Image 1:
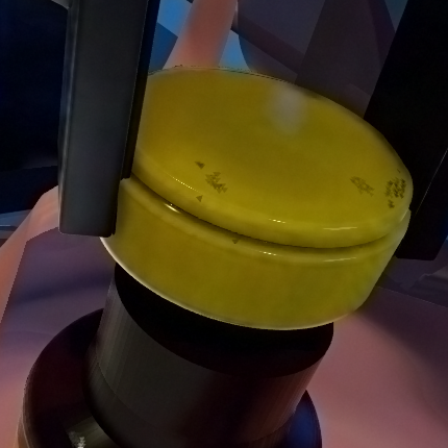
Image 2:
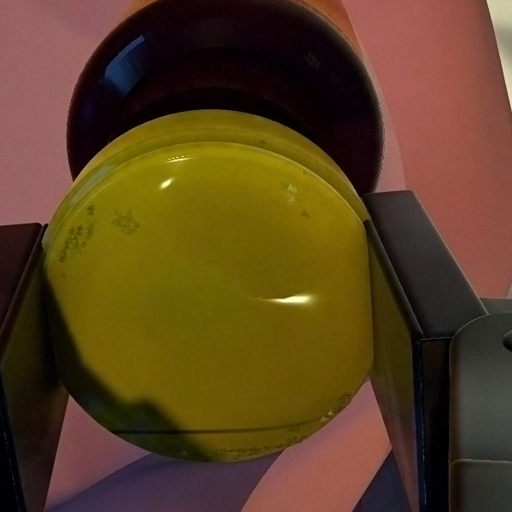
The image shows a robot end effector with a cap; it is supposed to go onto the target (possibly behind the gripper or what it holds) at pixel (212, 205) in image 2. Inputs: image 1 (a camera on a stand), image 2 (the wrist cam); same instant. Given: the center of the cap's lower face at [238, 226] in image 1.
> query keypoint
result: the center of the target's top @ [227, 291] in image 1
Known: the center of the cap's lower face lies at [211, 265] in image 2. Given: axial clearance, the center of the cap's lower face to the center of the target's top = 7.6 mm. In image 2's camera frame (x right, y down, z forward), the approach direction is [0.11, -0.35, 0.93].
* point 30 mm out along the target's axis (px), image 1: [306, 96]
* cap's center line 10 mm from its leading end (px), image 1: [258, 165]
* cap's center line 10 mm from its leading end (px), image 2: [210, 299]
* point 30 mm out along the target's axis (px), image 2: [196, 307]
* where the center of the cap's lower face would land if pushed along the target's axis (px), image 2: [214, 242]
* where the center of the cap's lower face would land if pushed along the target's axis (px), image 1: [222, 268]
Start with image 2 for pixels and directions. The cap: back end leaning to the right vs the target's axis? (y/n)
yes
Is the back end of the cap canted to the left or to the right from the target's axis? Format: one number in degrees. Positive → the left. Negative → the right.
-2.9
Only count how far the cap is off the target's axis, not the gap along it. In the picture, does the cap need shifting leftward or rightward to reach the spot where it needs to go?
It needs shifting leftward.
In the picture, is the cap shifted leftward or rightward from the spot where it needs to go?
It's shifted rightward.
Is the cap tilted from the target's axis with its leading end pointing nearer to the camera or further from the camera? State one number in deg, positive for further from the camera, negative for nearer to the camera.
+1.4
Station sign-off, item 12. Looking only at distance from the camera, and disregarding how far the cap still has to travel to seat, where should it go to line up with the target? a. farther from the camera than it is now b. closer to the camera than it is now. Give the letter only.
b
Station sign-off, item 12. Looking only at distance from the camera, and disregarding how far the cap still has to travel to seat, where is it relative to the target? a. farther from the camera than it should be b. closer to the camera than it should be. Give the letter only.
a
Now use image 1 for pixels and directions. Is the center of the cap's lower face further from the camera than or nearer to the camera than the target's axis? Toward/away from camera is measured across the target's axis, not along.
further
